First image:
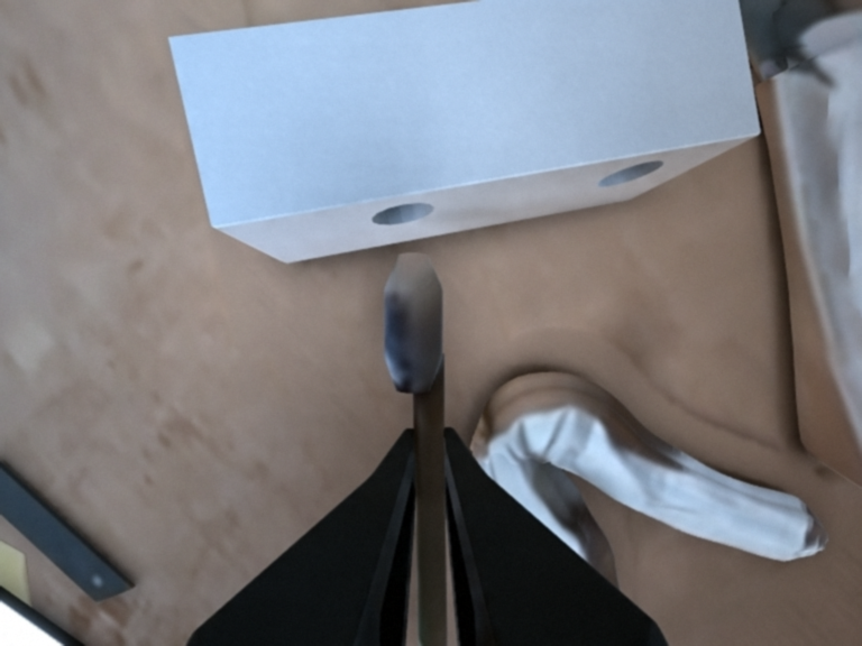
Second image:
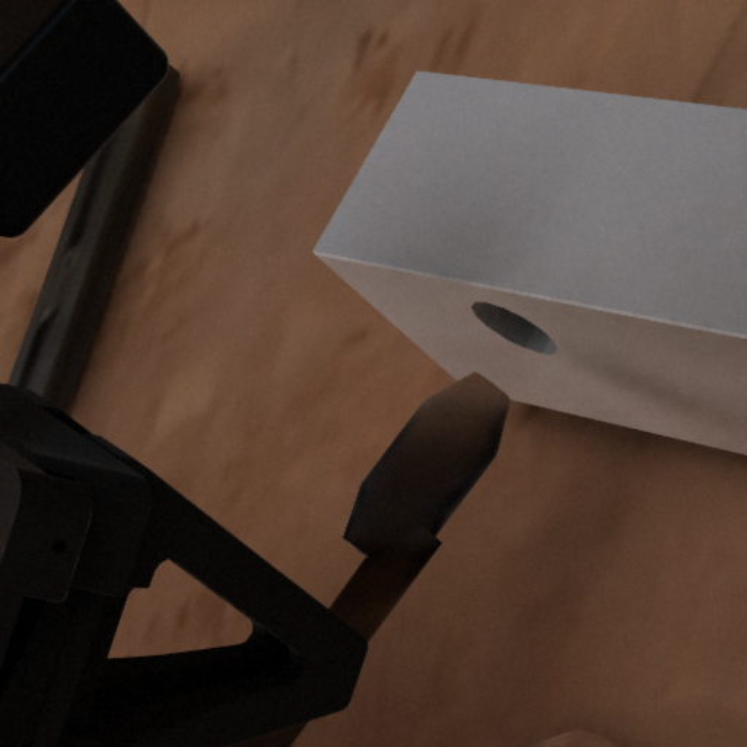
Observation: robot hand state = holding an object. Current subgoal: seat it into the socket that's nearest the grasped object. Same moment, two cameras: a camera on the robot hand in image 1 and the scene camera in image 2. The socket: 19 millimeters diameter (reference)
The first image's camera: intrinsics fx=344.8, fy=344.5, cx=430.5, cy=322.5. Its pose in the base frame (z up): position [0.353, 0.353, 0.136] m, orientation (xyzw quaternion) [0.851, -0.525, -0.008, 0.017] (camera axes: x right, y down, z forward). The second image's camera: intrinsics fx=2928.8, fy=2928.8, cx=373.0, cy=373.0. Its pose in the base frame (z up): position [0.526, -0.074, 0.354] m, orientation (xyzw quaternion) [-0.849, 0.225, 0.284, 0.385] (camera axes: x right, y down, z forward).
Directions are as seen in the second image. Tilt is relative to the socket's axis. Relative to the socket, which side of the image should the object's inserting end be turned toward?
Left
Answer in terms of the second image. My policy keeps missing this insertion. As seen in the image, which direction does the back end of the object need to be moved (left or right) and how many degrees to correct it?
Right, 7 degrees
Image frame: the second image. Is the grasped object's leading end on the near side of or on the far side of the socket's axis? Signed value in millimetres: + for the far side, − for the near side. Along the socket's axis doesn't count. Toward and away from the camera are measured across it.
0.5
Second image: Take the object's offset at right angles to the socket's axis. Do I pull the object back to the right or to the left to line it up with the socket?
left
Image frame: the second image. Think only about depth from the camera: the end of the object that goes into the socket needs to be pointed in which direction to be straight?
Away from the camera
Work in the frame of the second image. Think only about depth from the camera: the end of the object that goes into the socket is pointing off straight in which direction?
Toward the camera
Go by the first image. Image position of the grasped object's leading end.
(413, 255)
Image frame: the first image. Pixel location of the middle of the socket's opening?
(403, 214)
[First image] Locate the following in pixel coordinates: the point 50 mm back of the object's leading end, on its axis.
(415, 418)
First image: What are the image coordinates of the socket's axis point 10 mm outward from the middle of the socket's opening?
(410, 247)
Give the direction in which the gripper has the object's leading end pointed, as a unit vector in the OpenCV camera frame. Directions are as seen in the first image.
[-0.01, -1.00, -0.02]
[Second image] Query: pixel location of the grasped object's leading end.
(491, 385)
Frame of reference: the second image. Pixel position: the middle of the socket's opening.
(514, 328)
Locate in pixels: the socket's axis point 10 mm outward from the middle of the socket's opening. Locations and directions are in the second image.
(490, 371)
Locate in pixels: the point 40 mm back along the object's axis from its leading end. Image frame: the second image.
(369, 551)
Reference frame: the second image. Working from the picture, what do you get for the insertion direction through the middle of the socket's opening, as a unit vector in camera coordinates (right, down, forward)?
[0.48, -0.84, 0.24]
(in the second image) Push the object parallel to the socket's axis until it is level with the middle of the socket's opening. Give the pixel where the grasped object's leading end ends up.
(521, 332)
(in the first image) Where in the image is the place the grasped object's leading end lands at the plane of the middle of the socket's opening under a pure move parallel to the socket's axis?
(405, 215)
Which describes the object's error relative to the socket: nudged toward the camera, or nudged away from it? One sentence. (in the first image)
It's nudged away from the camera.
